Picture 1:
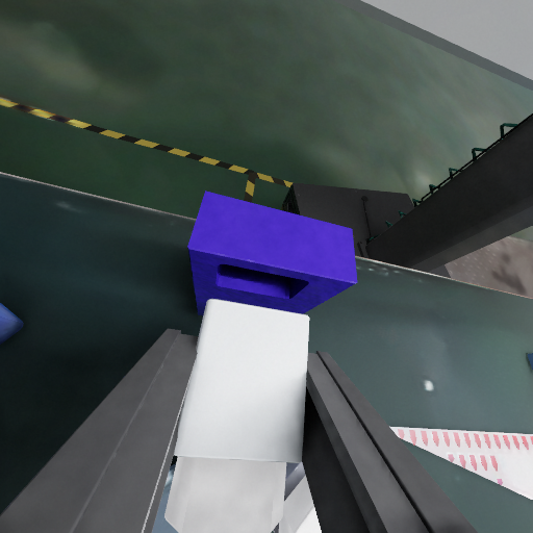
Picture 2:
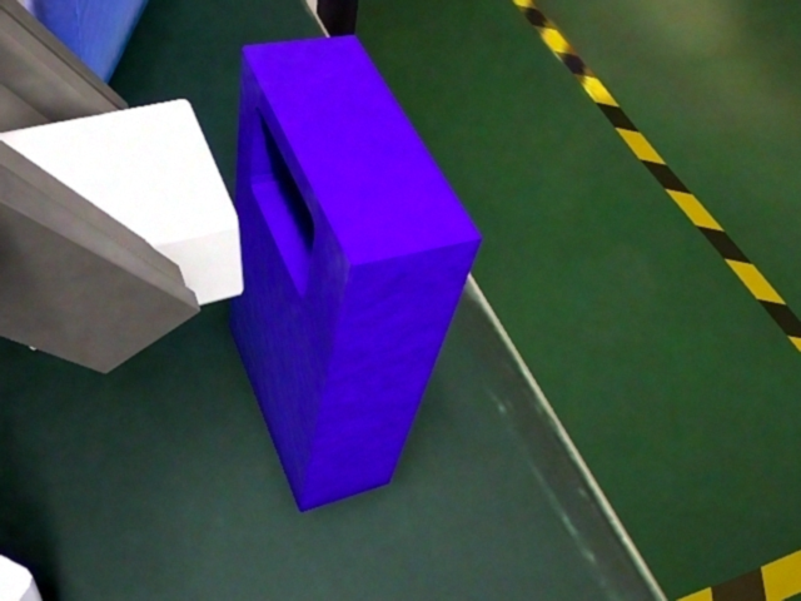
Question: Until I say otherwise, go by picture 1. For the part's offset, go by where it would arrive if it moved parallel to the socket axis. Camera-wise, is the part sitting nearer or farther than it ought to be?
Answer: nearer
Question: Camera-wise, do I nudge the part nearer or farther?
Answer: farther
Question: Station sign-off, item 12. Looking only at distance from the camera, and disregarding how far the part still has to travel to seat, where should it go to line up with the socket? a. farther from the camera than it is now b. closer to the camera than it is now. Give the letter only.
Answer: a
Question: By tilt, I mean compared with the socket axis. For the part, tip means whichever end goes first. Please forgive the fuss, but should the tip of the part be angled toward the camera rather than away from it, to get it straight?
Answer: No
